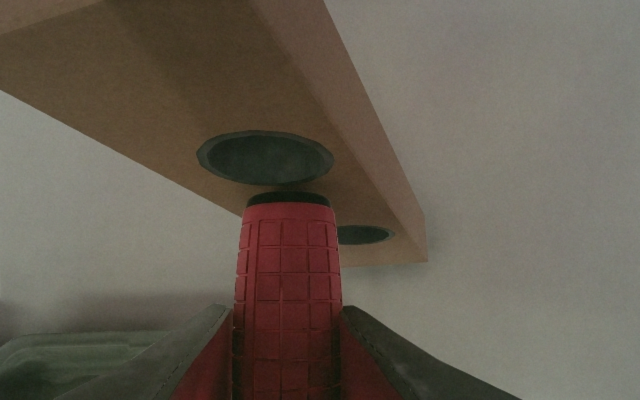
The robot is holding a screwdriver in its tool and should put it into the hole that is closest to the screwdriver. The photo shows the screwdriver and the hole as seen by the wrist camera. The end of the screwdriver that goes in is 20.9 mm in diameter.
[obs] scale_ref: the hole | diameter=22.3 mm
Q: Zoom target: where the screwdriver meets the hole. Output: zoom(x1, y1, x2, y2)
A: zoom(140, 10, 530, 400)
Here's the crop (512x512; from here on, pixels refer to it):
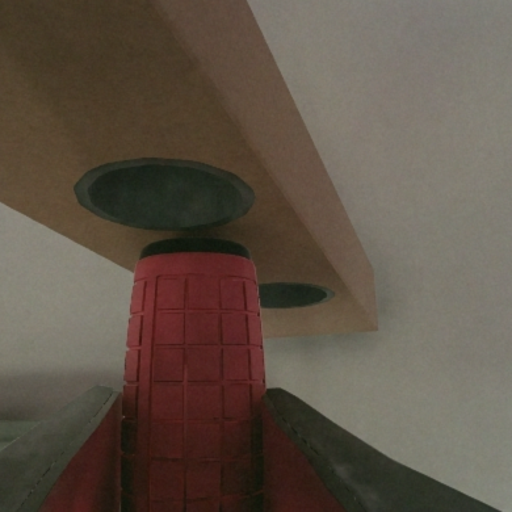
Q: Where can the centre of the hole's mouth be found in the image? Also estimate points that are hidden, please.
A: (165, 199)
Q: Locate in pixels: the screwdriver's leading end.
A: (195, 242)
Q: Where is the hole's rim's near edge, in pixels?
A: (164, 164)
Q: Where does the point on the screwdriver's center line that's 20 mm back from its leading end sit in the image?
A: (195, 368)
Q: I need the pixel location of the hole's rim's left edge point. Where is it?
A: (88, 196)
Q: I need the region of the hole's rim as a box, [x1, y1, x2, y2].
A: [88, 164, 242, 227]
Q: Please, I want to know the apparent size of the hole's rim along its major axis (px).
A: 154
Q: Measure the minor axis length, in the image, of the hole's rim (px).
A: 62
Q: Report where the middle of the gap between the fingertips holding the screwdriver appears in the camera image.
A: (195, 365)
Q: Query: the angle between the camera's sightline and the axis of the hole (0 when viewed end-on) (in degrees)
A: 66
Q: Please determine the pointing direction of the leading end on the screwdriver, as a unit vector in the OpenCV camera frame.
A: [-0.01, -0.98, 0.20]
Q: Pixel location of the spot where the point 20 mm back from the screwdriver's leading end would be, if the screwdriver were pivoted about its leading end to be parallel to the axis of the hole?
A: (193, 367)
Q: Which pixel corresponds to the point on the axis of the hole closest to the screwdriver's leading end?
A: (165, 218)
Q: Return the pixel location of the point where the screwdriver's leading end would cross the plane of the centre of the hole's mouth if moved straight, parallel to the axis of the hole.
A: (195, 225)
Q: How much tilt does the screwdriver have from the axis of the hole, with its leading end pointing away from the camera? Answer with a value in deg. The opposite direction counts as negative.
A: -7
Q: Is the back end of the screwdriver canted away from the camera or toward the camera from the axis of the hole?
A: away
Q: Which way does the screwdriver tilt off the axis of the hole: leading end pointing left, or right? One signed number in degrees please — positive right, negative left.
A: -1
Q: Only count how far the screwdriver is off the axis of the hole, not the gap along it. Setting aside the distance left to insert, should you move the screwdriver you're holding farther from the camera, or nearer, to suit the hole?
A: Nearer
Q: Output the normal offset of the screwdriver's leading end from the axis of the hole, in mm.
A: 11.2
